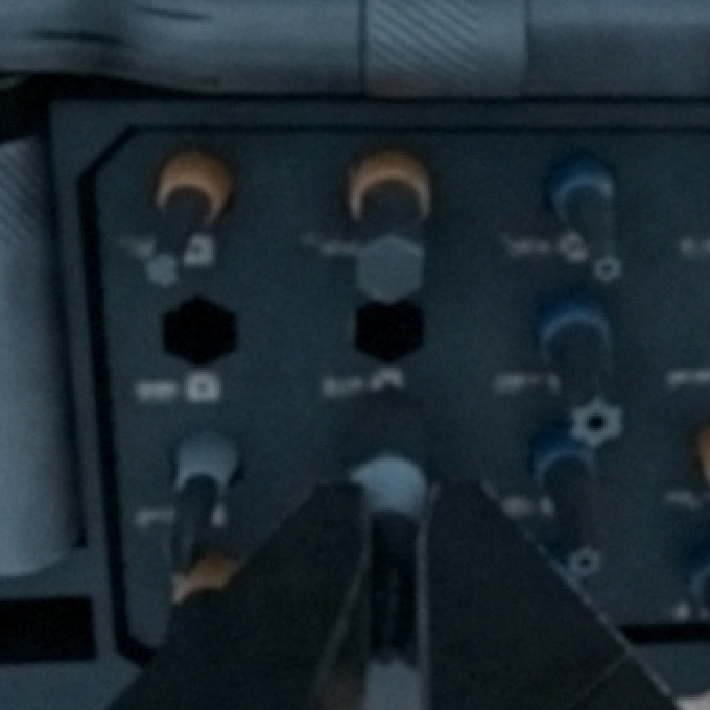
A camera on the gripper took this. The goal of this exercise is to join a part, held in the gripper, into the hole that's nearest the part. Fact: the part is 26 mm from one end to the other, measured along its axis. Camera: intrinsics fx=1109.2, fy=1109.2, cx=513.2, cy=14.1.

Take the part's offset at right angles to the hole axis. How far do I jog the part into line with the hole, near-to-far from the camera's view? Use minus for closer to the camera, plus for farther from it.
-3 mm

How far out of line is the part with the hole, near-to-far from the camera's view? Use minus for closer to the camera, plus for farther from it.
+3 mm
